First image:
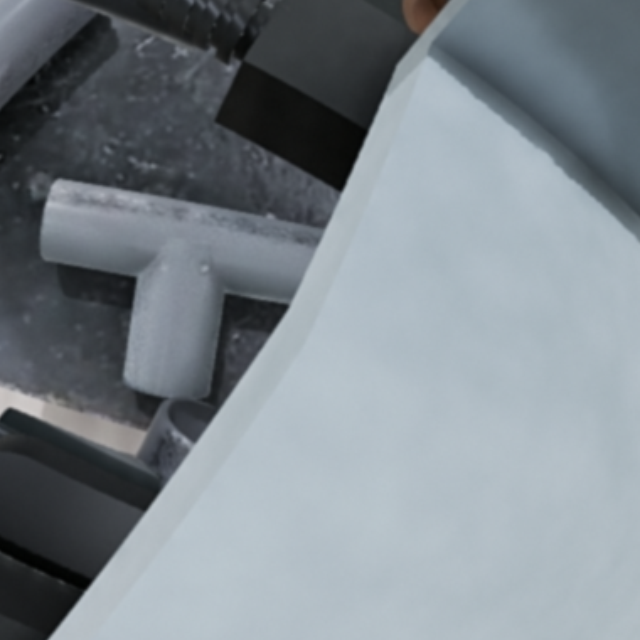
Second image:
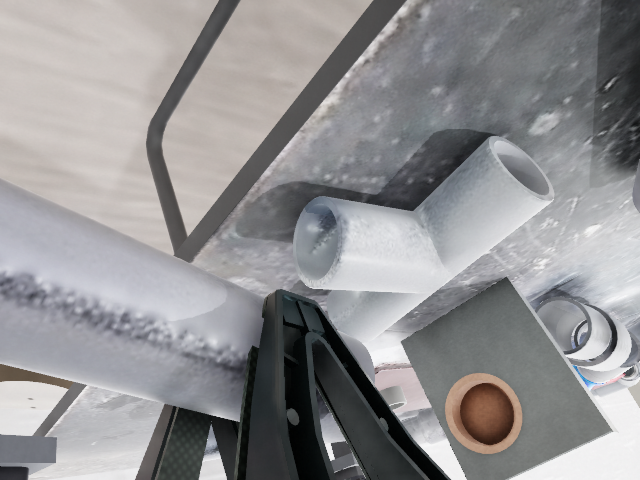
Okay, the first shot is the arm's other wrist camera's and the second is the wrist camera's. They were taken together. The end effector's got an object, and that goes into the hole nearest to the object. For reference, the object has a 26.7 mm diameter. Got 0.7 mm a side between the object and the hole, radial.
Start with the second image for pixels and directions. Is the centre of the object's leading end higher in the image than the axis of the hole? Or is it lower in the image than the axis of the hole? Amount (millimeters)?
0 mm

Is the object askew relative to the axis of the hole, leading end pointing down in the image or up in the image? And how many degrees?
7° down

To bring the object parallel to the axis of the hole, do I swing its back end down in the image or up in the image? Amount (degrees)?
7° down

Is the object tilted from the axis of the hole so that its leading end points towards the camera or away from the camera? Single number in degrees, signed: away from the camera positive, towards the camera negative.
-13

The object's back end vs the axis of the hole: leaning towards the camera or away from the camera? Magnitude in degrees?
13° away
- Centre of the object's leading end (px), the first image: (212, 428)
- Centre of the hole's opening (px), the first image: (457, 26)
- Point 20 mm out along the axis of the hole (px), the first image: (431, 74)
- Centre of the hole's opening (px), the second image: (482, 412)
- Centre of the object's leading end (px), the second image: (335, 387)
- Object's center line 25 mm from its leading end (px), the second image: (259, 360)
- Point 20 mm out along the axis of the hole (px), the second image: (468, 410)
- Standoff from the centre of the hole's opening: 127 mm
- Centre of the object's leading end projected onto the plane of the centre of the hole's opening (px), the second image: (481, 411)
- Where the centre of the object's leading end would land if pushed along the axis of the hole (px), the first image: (456, 27)
